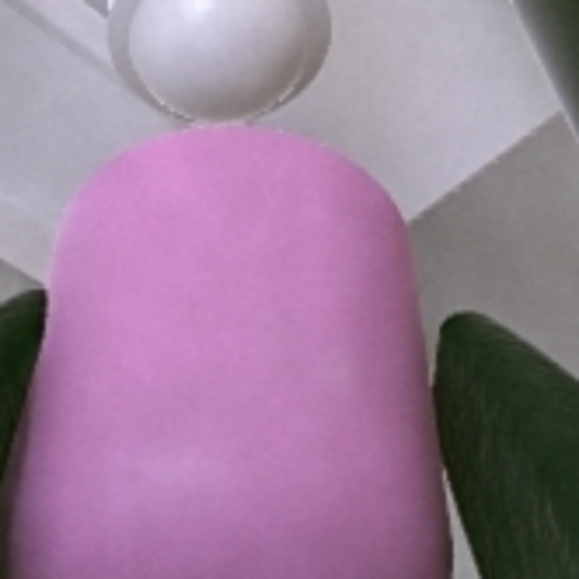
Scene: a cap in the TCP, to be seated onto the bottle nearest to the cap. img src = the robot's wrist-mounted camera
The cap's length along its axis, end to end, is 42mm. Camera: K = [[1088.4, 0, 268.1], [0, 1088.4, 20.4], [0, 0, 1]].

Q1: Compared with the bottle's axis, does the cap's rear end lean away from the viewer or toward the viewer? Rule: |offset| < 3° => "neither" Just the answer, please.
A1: neither
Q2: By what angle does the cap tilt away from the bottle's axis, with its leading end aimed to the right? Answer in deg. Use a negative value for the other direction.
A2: +4
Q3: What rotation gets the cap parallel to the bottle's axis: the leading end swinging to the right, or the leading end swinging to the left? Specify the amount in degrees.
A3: 4° left
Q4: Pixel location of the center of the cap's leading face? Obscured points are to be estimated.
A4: (233,265)
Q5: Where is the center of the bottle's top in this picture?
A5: (223,85)
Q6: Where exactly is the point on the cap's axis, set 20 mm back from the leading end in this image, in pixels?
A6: (226,429)
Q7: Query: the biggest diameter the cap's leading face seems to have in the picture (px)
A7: 357
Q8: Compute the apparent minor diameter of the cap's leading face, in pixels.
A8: 260
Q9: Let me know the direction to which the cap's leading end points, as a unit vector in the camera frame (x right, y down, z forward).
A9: [0.00, -0.53, 0.85]
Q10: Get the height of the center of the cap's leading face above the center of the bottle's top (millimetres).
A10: 30.9
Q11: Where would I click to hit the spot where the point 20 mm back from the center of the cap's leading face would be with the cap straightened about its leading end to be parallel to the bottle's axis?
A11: (244,431)
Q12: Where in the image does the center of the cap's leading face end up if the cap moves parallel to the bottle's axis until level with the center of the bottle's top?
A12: (221,87)
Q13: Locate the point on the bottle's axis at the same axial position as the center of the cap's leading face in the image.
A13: (235,262)
